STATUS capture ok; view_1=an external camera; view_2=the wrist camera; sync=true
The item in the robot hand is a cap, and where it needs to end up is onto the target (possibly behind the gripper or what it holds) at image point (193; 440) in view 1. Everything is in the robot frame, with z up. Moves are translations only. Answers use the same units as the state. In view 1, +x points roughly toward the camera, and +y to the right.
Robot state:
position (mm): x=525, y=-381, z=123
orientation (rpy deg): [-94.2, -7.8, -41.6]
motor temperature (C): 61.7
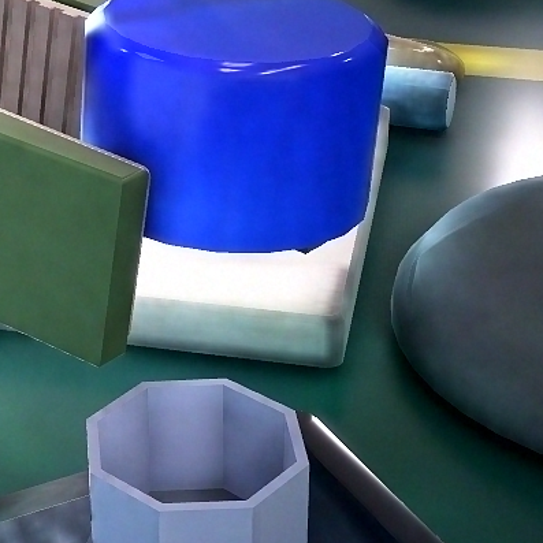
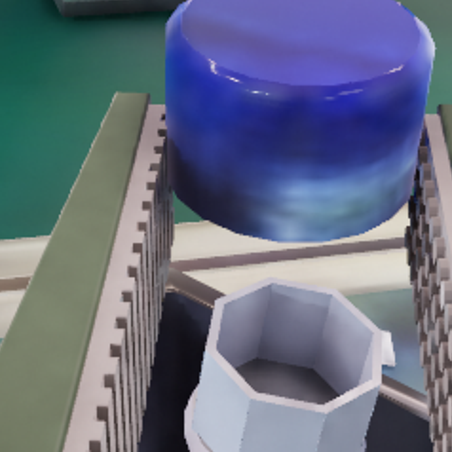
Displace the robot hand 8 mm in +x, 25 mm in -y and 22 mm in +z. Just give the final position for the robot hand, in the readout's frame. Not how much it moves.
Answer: x=533, y=-406, z=145
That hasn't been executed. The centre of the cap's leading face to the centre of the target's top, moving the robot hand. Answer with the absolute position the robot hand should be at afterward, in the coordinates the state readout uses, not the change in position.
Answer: x=530, y=-385, z=90
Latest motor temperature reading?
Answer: 61.7 C
